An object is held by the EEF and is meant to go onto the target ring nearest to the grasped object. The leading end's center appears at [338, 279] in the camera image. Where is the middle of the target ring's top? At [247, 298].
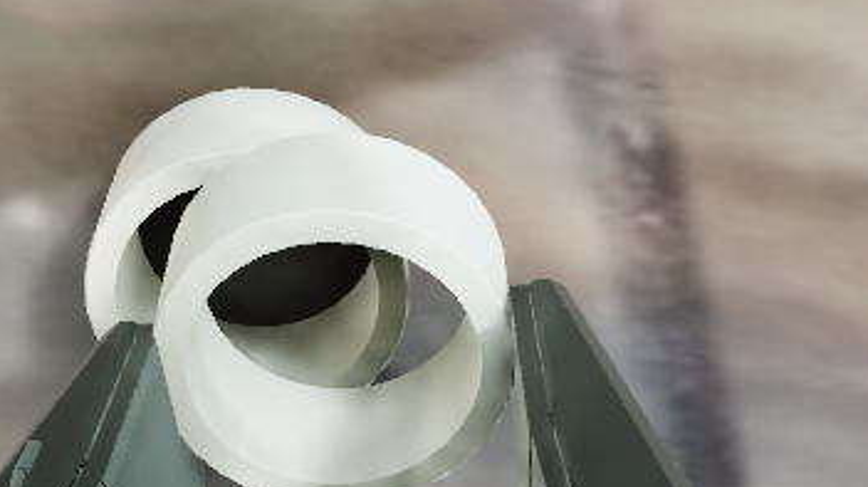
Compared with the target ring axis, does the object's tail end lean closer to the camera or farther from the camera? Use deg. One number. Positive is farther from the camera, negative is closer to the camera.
+3
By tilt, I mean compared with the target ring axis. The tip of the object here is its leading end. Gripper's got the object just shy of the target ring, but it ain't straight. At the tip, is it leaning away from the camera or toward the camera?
Toward
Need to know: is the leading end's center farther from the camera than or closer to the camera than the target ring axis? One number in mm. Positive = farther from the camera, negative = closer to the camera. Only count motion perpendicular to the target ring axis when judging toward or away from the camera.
-3.5
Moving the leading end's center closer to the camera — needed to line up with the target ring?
No
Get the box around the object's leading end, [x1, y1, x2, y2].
[170, 129, 505, 412]
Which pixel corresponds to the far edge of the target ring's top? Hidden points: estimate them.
[237, 432]
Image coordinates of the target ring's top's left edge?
[82, 284]
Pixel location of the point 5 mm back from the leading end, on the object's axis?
[336, 323]
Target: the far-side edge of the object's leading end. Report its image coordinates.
[323, 412]
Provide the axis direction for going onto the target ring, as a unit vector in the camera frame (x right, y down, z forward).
[-0.05, -0.48, 0.87]
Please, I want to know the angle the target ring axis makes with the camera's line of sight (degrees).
31
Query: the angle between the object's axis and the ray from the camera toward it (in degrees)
32
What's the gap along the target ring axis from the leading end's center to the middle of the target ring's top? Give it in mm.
2.6 mm
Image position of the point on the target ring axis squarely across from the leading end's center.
[245, 318]
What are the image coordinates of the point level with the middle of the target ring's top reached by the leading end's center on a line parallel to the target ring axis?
[339, 260]
